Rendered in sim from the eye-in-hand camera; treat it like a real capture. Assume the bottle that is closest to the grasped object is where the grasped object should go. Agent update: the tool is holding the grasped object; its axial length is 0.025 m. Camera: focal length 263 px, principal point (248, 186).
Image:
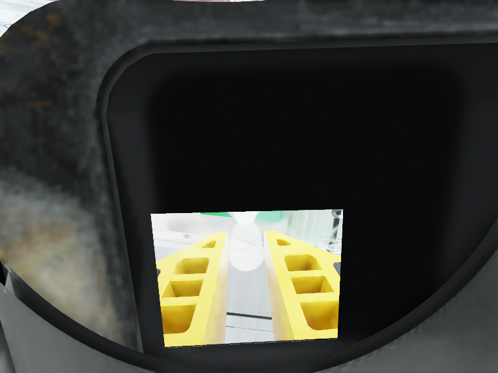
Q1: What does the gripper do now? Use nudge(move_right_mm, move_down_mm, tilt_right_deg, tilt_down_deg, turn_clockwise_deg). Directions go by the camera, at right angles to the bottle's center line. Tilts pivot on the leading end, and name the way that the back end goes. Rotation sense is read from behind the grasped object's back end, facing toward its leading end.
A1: nudge(0.0, -7.8, 0, -3, 0)
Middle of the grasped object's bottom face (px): (245, 235)
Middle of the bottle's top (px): (244, 215)
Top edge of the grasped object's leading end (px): (245, 220)
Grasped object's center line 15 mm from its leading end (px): (245, 247)
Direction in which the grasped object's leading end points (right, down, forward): [-0.02, -0.16, 0.99]
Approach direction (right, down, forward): [-0.02, -0.12, 0.99]

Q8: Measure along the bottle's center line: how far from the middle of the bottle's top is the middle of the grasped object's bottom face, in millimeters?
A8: Unclear from nearly end-on: about 13 to 29 mm. A side view would settle it.
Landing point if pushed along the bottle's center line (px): (245, 228)
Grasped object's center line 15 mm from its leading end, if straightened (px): (245, 245)
